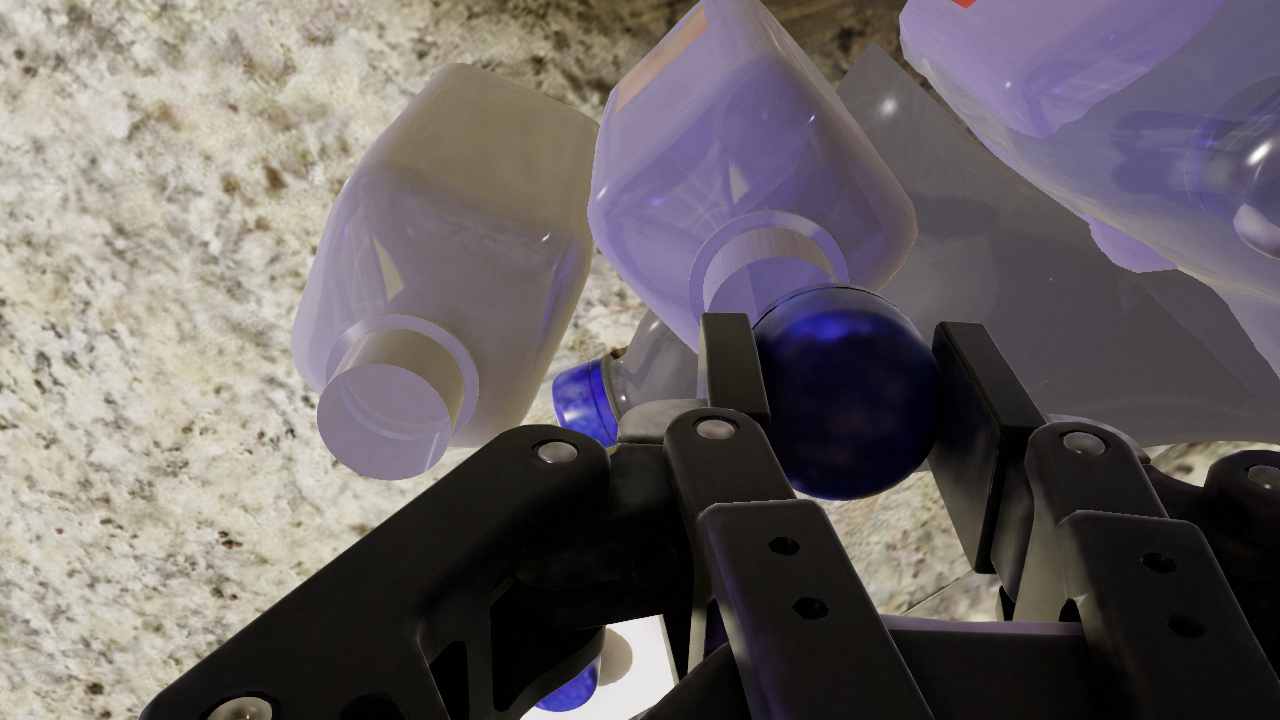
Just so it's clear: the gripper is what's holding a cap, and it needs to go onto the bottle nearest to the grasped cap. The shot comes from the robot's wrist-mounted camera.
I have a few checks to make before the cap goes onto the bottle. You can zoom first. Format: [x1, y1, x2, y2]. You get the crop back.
[570, 100, 940, 470]
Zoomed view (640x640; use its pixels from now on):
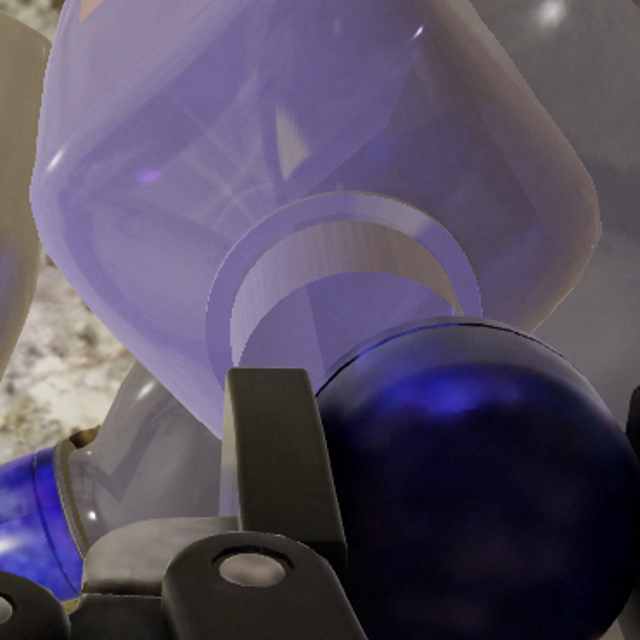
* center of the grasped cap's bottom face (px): [446, 473]
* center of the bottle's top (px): [358, 386]
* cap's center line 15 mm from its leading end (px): [471, 529]
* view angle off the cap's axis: 20°
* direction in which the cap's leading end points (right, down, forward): [0.02, -0.31, 0.95]
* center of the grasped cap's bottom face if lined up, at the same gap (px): [386, 493]
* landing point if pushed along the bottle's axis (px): [411, 368]
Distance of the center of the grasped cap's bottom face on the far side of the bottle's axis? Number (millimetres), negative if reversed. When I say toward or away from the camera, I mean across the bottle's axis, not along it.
-0.3
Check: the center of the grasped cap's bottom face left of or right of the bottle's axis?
right
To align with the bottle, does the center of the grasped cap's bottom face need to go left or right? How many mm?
left, 5.9 mm
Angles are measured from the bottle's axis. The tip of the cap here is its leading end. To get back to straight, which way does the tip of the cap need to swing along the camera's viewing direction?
Toward the camera
